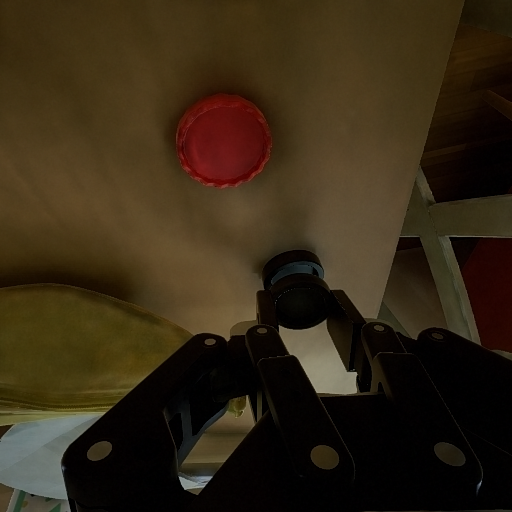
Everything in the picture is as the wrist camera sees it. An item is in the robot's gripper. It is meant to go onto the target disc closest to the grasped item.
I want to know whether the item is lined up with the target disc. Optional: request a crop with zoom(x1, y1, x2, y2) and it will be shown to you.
zoom(250, 220, 360, 330)
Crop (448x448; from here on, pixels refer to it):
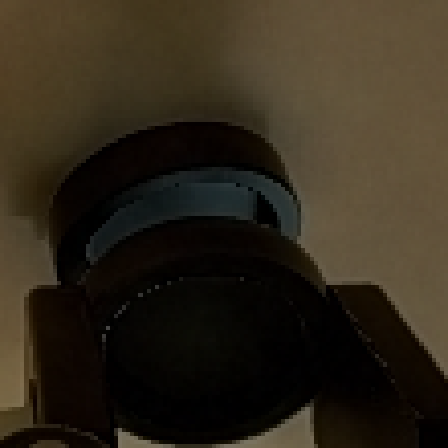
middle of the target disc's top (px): (180,250)
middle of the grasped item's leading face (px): (198,314)
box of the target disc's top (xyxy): [56, 164, 303, 325]
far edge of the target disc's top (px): (201,316)
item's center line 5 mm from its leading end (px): (202,342)
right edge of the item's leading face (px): (325,284)
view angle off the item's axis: 43 deg
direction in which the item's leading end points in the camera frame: [-0.01, -0.58, 0.82]
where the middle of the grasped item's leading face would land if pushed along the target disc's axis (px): (182,265)
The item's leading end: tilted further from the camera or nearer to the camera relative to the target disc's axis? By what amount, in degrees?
15 deg further
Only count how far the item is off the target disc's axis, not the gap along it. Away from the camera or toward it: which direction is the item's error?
Away from the camera.
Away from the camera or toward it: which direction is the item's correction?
Toward the camera.
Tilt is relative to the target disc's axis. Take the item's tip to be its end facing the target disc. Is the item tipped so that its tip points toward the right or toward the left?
Its tip points toward the right.
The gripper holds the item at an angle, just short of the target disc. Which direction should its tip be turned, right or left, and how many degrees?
Left, 6 degrees
